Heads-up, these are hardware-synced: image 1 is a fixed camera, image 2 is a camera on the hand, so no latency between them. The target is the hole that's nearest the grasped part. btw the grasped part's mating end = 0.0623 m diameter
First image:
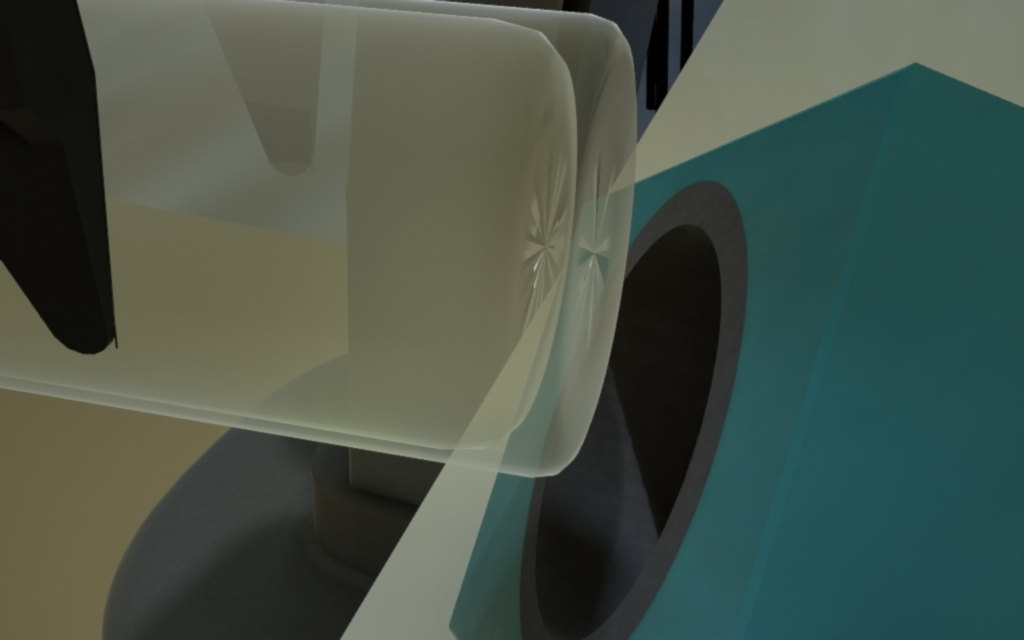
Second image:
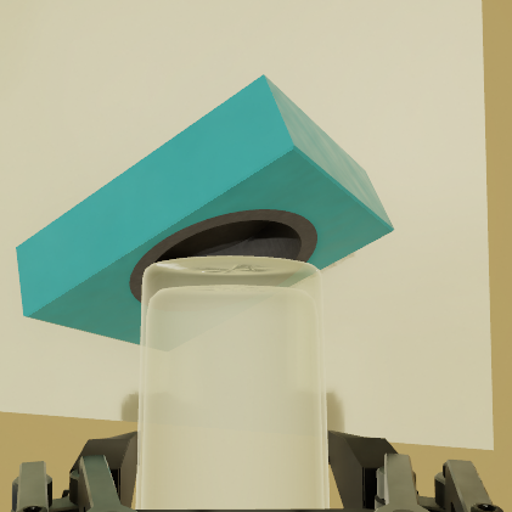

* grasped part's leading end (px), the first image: (603, 254)
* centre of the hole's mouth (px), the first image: (617, 427)
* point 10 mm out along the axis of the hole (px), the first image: (554, 406)
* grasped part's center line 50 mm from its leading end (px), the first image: (261, 210)
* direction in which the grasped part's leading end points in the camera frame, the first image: [0.97, 0.14, -0.21]
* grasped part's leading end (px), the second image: (231, 266)
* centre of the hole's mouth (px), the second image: (225, 265)
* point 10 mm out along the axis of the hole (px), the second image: (231, 288)
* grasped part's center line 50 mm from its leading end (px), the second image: (231, 415)
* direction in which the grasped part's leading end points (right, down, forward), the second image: [0.01, -0.98, 0.22]
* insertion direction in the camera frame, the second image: [-0.25, -0.81, 0.54]
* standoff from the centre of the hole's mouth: 13.4 mm
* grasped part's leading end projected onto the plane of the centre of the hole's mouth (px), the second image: (221, 234)
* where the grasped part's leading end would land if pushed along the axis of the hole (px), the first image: (692, 286)
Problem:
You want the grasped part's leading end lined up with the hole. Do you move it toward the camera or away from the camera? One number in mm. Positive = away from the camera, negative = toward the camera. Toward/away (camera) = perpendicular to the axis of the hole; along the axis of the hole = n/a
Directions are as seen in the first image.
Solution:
10.9
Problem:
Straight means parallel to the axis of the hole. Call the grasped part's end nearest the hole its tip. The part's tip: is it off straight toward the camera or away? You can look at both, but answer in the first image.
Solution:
Toward, by 23°.
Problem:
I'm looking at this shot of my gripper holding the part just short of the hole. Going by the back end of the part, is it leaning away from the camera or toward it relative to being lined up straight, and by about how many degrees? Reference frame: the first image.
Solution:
Away from the camera, 23°
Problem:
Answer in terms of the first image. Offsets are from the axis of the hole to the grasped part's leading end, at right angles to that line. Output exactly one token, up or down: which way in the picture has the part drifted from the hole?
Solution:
up
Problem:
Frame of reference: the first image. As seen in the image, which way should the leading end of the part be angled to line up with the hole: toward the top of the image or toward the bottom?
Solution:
bottom
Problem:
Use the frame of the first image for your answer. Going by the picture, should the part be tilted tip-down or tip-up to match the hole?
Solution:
tip-down
